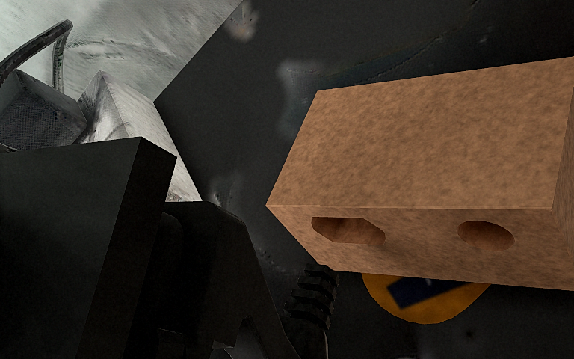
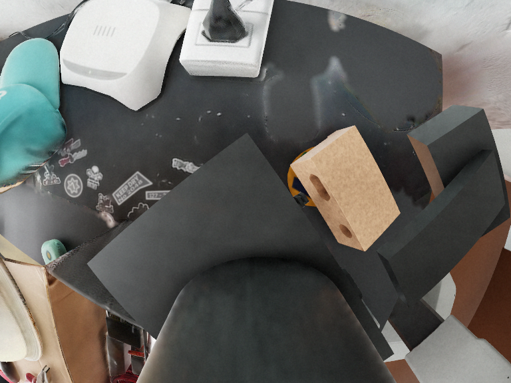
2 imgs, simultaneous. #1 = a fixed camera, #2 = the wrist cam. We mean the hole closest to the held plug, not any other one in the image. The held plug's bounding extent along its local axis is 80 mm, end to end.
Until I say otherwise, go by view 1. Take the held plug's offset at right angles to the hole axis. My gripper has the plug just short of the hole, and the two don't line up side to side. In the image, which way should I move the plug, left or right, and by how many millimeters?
Right, 2.6 mm
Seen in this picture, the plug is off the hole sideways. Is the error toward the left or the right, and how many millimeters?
Toward the left, 2.6 mm
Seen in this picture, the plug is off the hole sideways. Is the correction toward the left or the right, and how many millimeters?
Toward the right, 2.6 mm
